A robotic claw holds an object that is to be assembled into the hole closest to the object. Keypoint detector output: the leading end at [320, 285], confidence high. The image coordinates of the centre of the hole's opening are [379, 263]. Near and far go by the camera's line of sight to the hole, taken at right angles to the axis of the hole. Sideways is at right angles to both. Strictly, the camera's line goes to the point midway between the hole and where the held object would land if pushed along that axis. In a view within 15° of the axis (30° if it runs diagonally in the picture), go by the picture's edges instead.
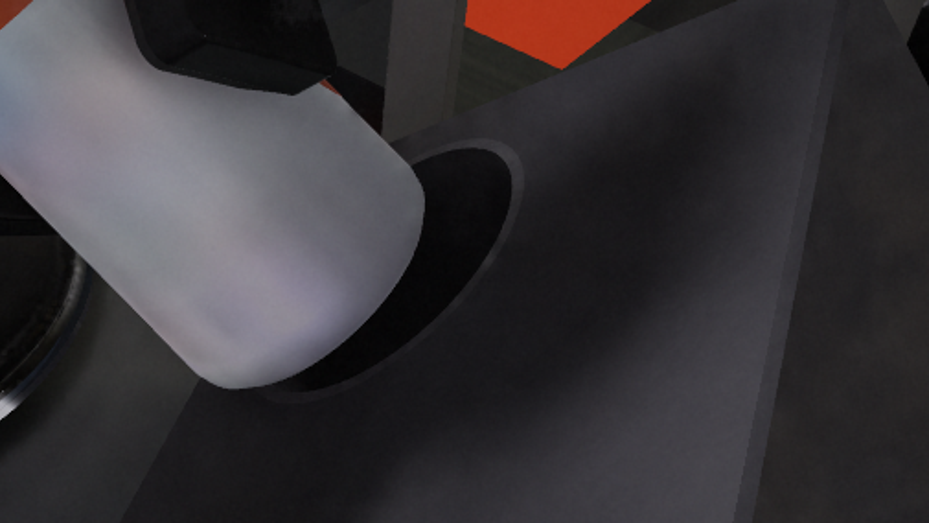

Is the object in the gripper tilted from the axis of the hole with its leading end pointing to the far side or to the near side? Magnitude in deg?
1° to the far side
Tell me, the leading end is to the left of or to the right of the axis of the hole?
left
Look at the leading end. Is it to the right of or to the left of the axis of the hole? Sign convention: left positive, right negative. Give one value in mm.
+7
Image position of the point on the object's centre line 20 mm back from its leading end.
[205, 168]
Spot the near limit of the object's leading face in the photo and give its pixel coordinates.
[363, 335]
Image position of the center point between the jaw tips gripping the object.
[132, 152]
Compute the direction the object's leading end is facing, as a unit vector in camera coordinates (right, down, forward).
[0.57, 0.63, 0.53]
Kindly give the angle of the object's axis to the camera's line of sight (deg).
65
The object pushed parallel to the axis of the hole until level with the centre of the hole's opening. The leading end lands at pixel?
[336, 302]
